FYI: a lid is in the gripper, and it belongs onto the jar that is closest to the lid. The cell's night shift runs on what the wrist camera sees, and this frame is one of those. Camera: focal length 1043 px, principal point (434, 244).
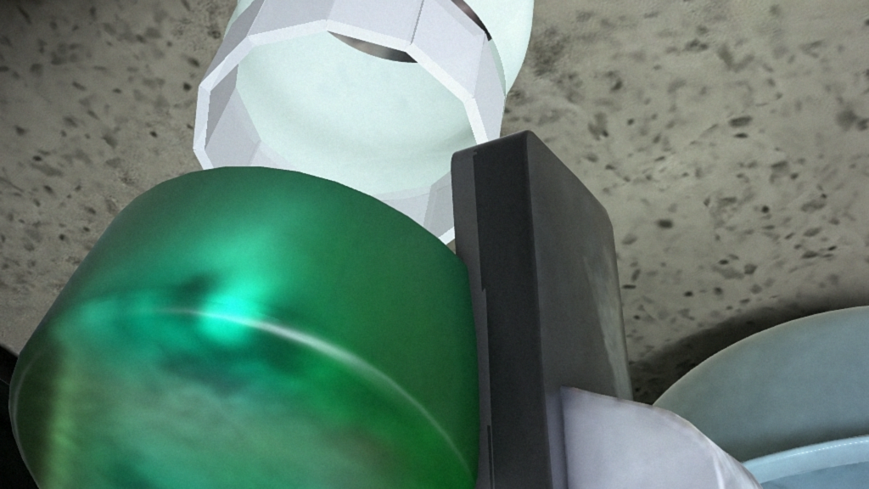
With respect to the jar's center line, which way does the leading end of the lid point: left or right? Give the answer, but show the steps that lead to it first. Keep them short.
Leading end at (302, 348)
10 mm back along its center line: (266, 426)
If it were straight, that would be at (277, 432)
The difference has a component of 11.6 px left
At about 11.48 px/mm, that's 11.6 / 11.48 = 1.0 mm
Its tail end leans asin(1.0 / 10) = 6° that way, so its leading end points right
Answer: Right
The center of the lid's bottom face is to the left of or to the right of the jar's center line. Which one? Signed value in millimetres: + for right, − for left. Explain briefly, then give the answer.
Leading end at (302, 348), jar at (342, 157)
Gap along the axis ≈ 31.5 mm
Pushed straight on, it lands at (361, 152)
Its miss has a component of 16.8 px right
Scale that way ≈ 8.54 px/mm
Offset = 16.8 / 8.54 = 2.0 mm
Answer: +2.0
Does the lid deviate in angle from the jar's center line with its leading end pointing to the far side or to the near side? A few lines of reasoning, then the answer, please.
Leading end at (302, 348)
10 mm back along its center line: (266, 426)
If it were straight, that would be at (277, 432)
The difference has a component of 1.9 px to the near side
At about 6.92 px/mm, that's 1.9 / 6.92 = 0.3 mm
Its tail end leans asin(0.3 / 10) = 2° that way, so its leading end points to the far side
Answer: Far side
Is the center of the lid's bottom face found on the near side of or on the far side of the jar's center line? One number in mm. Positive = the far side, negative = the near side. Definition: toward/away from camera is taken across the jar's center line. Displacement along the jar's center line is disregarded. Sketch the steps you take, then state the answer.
Leading end at (302, 348), jar at (342, 157)
Gap along the axis ≈ 31.5 mm
Pushed straight on, it lands at (361, 152)
Its miss has a component of 10.9 px to the near side
Scale that way ≈ 6.68 px/mm
Offset = 10.9 / 6.68 = 1.6 mm
Answer: -1.6
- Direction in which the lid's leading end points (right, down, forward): [0.21, -0.60, 0.77]
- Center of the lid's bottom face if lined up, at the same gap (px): (279, 353)
